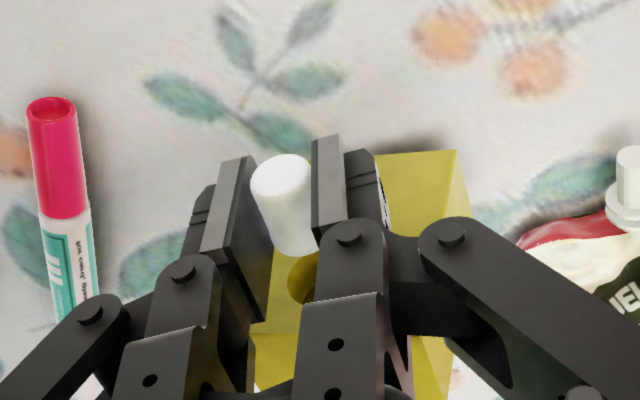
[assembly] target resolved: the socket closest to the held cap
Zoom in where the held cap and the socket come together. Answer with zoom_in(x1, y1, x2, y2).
zoom_in(200, 110, 440, 350)
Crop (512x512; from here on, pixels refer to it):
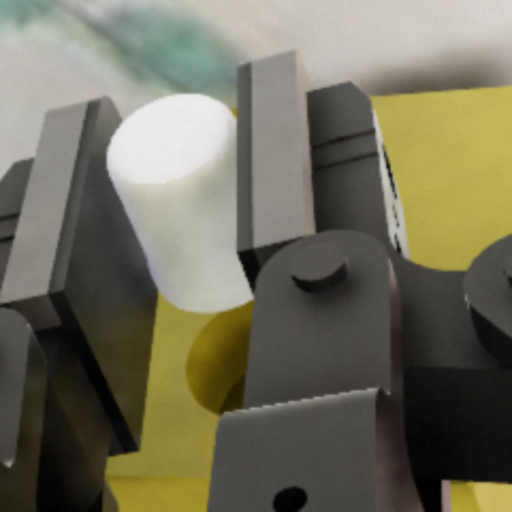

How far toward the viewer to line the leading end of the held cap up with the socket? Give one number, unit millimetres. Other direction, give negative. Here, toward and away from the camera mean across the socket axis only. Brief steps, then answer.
Leading end at (223, 257), socket at (266, 351)
Gap along the axis ≈ 20.2 mm
Pushed straight in, it lands at (275, 370)
Its miss has a component of 20.8 px toward the viewer
Scale that way ≈ 5.74 px/mm
Offset = 20.8 / 5.74 = 3.6 mm
Answer: -3.6

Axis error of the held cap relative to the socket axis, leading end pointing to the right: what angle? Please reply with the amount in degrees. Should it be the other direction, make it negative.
0

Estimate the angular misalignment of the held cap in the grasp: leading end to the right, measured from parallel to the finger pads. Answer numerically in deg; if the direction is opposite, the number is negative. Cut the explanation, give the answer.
0

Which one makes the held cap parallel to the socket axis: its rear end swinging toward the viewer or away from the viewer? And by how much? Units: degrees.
3 degrees away

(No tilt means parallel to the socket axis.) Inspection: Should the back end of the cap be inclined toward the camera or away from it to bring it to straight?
The back end should be inclined 3° away from the camera.

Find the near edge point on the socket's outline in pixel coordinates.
(293, 408)

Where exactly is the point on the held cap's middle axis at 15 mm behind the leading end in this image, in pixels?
(181, 166)

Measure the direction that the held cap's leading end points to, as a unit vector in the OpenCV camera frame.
[0.28, 0.68, 0.67]

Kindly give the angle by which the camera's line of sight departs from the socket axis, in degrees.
45

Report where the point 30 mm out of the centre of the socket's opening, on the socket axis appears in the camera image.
(185, 178)
